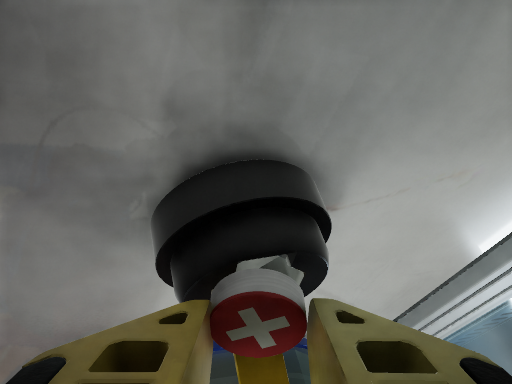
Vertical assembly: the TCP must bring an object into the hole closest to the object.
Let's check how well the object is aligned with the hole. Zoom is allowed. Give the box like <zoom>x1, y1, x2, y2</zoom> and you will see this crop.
<zoom>150, 100, 400, 350</zoom>
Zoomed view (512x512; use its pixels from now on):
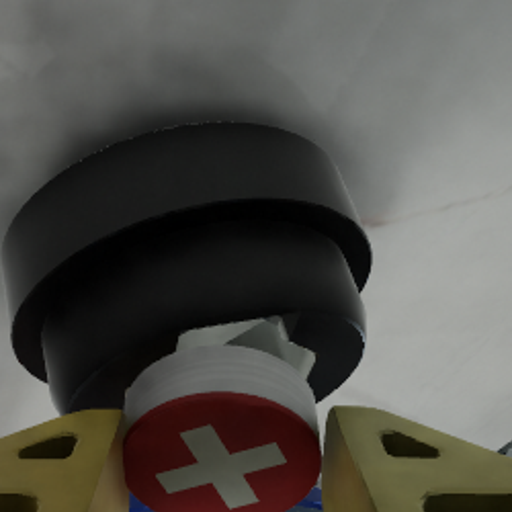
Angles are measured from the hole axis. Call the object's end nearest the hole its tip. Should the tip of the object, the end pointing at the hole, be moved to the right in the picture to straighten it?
No
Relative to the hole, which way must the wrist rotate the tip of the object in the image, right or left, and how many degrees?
Left, 12 degrees
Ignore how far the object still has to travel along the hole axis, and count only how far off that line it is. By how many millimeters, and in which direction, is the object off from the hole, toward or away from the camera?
12.3 mm toward the camera
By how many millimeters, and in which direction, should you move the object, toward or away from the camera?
12.3 mm away from the camera
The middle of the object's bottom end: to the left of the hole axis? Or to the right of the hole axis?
Left
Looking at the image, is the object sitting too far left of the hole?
Yes
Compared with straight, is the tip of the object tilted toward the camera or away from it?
The tip is tilted 21° away from the camera.
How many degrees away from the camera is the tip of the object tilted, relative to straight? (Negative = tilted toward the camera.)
21°
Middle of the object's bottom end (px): (220, 410)
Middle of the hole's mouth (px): (221, 384)
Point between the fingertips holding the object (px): (220, 438)
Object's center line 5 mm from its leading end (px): (220, 446)
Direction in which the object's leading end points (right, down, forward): [0.00, -0.57, 0.82]
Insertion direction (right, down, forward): [-0.25, -0.78, 0.57]
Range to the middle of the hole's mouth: 11.9 cm
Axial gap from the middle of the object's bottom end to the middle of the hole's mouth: 8.3 mm
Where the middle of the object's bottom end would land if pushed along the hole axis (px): (202, 347)
